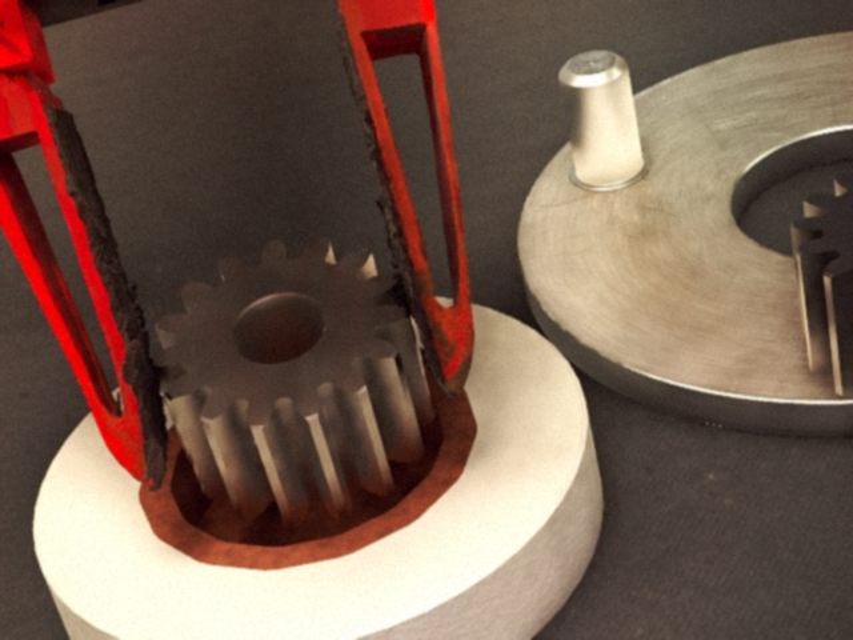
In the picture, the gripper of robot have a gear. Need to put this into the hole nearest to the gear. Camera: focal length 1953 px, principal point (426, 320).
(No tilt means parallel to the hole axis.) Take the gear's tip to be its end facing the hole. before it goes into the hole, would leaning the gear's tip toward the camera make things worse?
no
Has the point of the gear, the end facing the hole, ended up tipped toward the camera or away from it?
Away from it
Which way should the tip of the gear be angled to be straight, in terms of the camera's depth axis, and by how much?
Toward the camera, 11°
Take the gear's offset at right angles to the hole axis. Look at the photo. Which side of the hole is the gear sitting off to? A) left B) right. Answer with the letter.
B
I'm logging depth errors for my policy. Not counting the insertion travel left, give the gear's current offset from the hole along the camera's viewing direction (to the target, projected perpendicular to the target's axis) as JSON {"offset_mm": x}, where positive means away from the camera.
{"offset_mm": -1}
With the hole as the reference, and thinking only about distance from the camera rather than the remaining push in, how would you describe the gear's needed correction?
Further from the camera
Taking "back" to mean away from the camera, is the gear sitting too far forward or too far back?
too far forward
